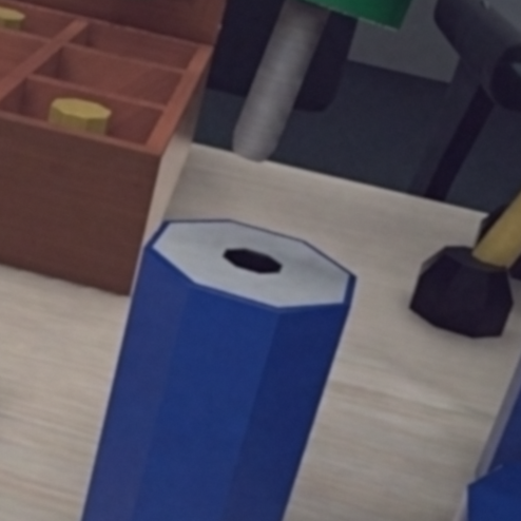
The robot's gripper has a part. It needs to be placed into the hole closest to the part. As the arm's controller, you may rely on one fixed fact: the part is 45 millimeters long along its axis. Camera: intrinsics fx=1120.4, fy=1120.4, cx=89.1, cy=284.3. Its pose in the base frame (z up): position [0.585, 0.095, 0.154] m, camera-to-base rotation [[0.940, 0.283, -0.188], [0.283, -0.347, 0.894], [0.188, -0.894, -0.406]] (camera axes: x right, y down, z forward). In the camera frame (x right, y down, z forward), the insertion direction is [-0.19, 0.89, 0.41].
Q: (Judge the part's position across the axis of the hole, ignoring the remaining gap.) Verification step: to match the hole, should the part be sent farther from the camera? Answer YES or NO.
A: NO
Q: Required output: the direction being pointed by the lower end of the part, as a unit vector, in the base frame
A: [-0.11, -0.11, -0.99]
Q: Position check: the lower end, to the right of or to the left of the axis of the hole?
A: Left
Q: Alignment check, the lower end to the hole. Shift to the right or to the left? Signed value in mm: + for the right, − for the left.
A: 5.4
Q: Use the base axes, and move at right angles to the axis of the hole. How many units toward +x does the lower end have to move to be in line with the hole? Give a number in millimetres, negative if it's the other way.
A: 5.7
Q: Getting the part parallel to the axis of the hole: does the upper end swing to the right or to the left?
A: Left
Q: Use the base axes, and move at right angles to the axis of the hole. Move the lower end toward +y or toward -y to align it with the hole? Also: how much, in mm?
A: -y, 3.7 mm
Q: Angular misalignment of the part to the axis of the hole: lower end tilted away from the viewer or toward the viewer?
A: Toward
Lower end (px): (248, 157)
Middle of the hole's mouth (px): (252, 260)
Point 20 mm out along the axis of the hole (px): (282, 152)
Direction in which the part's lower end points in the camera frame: [-0.32, 0.89, 0.32]
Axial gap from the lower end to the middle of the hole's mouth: 16.6 mm
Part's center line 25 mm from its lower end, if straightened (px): (285, 12)
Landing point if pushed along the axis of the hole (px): (225, 245)
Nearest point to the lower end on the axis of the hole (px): (277, 171)
